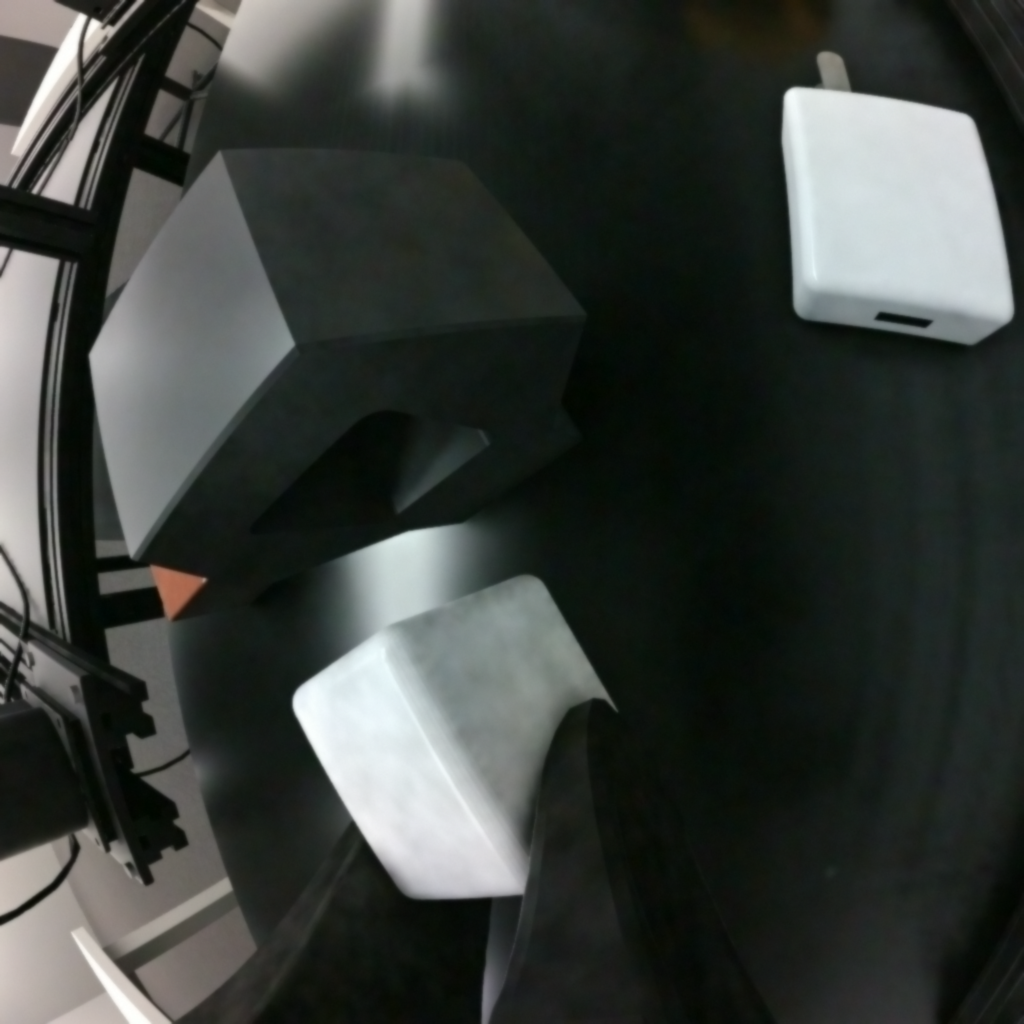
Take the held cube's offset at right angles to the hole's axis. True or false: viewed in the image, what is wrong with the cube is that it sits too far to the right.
False

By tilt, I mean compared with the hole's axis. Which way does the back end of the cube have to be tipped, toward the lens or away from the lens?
Away from the lens

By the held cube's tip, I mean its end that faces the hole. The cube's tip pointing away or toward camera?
away

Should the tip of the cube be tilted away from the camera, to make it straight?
No
